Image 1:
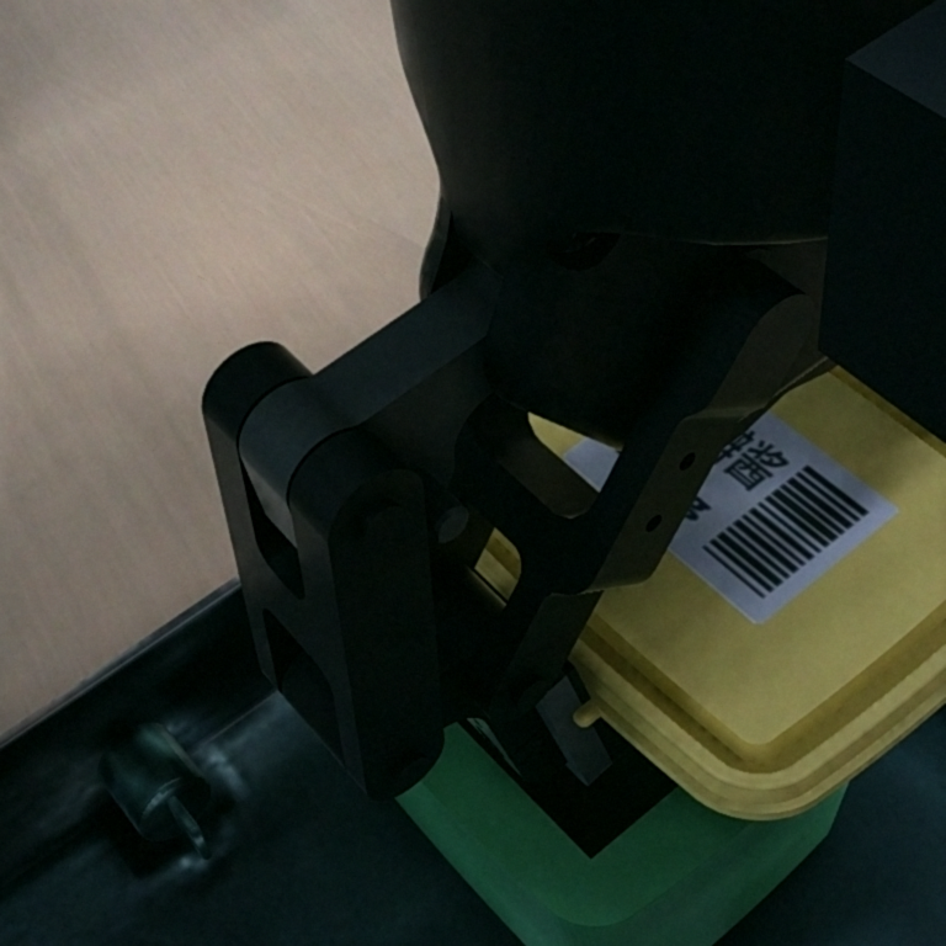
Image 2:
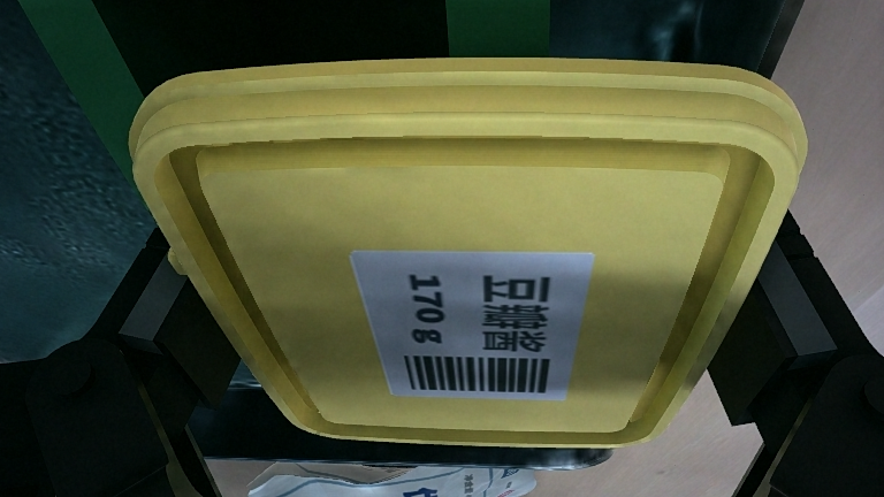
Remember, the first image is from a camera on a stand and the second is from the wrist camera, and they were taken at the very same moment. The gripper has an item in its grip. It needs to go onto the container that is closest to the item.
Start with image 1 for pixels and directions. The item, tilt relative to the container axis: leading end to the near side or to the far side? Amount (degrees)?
1° to the far side
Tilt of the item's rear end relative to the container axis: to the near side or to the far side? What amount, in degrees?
1° to the near side
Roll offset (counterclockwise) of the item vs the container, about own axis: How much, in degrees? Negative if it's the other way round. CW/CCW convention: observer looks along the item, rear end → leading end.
+1
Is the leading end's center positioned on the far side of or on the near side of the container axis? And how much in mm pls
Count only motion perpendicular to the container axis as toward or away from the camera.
7 mm to the far side
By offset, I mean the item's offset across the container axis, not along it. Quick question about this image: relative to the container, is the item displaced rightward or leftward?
It's displaced rightward.
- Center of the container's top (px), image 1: (574, 635)
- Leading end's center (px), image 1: (711, 519)
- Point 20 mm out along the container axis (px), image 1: (566, 562)
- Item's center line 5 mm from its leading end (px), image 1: (712, 499)
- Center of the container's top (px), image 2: (323, 157)
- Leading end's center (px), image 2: (456, 298)
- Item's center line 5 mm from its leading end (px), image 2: (455, 328)
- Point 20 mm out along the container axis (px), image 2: (302, 261)
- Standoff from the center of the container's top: 20 mm
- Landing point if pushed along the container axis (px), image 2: (460, 195)
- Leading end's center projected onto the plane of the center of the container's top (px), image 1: (711, 594)
